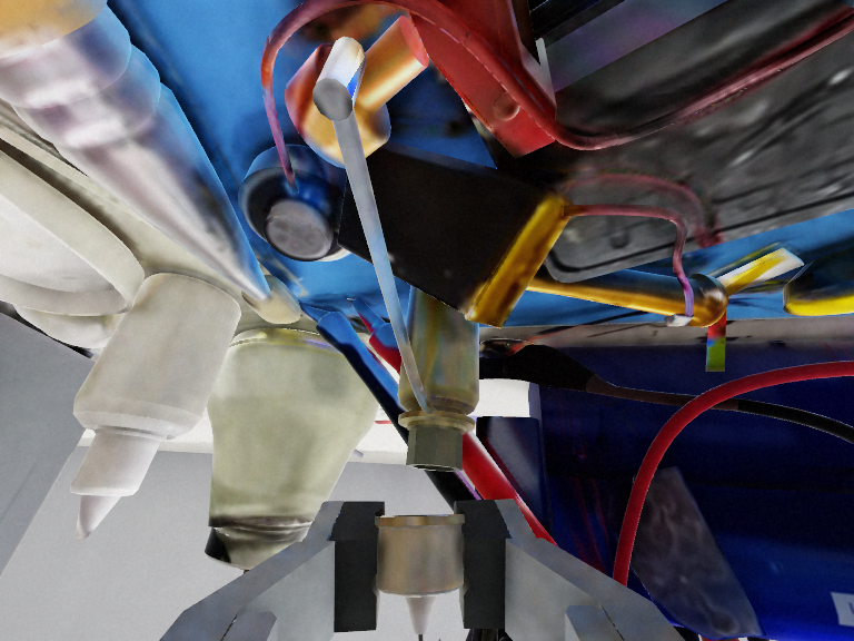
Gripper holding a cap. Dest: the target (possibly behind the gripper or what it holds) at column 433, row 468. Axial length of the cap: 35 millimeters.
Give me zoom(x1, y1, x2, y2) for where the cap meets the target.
zoom(240, 341, 540, 641)
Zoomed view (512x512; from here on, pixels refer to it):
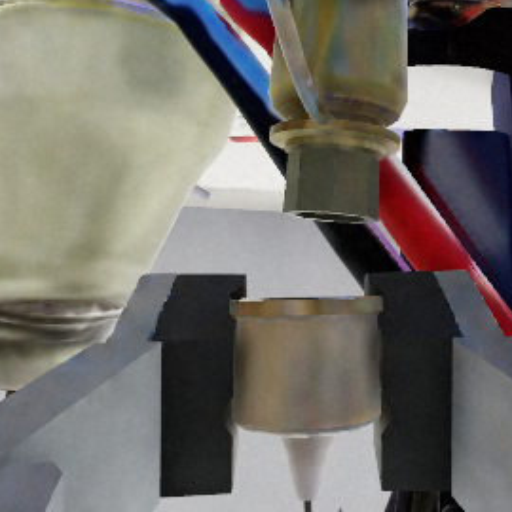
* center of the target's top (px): (330, 217)
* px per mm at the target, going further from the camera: 0.7
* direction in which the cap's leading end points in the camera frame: [-0.02, -0.87, 0.50]
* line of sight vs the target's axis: 84.7 deg
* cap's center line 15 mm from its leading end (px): (306, 448)
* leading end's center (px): (306, 298)
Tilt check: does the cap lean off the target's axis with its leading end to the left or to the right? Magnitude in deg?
5.3 deg left
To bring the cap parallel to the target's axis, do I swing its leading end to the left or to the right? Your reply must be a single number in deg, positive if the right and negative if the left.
5.3
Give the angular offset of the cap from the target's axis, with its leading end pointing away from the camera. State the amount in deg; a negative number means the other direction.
0.4
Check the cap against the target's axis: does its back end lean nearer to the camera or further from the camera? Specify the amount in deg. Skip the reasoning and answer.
0.4 deg nearer
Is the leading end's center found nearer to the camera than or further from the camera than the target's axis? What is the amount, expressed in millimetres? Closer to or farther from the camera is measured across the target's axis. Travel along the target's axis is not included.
Hard to tell from this view: probably between 11.0 mm nearer and 1.0 mm further. A closer look or another angle would help.
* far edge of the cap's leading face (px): (307, 296)
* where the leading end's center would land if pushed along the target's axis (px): (312, 213)
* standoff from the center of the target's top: 10.1 mm
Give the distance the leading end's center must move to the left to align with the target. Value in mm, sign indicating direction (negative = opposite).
-2.6
